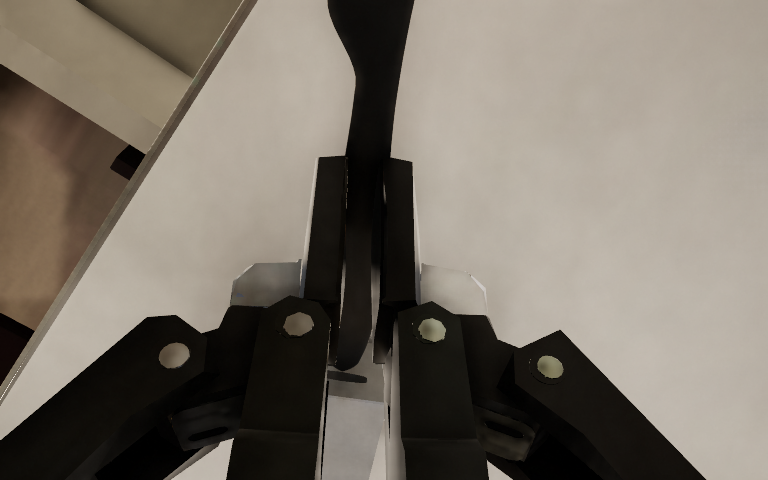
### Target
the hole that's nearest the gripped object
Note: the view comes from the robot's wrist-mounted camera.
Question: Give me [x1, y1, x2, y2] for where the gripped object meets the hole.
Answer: [250, 200, 440, 390]
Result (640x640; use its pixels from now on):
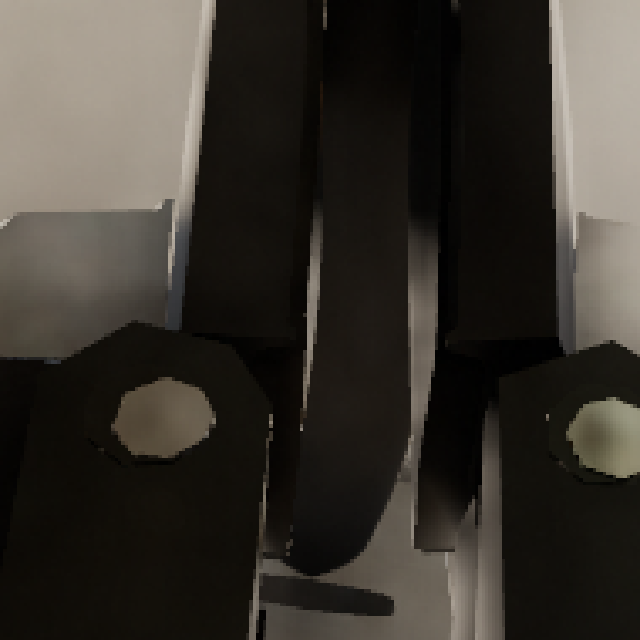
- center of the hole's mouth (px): [307, 594]
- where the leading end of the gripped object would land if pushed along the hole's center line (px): [308, 581]
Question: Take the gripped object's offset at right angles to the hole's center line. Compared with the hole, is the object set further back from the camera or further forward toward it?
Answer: Further back
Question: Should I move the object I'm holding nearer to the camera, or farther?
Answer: I should move it nearer.
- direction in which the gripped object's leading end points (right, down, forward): [-0.10, 0.70, 0.70]
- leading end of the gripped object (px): [312, 563]
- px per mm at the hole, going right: 12.3
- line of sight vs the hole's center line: 57°
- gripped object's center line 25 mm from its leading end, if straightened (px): [372, 294]
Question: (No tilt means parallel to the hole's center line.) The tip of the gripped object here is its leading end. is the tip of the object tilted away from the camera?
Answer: yes
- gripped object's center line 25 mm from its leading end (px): [332, 370]
